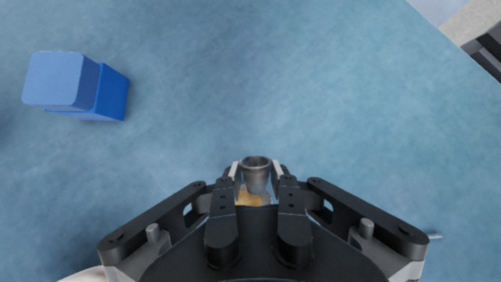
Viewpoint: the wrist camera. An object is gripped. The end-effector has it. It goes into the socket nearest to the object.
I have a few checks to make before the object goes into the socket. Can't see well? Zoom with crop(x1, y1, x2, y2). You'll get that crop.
crop(180, 140, 280, 240)
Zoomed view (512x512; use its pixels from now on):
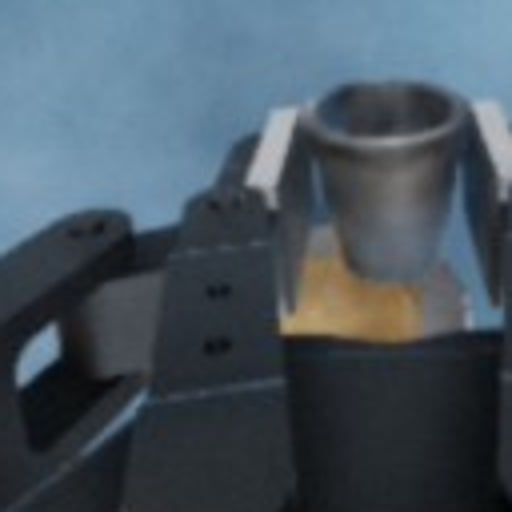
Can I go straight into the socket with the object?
No. Tilt the object's back end 7.6° nearer to the camera, pivoting on its leading end. Shift the object 11.5 mm to the left and 10.4 mm nearer to the camera. Then slide it straight in.
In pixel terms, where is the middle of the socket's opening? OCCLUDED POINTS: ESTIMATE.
[335, 310]
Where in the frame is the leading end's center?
[390, 255]
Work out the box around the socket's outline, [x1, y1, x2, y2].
[259, 257, 410, 372]
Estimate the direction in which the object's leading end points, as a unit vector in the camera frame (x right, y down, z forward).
[0.05, 0.96, 0.27]
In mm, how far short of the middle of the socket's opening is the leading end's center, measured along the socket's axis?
2.5 mm
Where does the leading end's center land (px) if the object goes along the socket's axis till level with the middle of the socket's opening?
[391, 265]
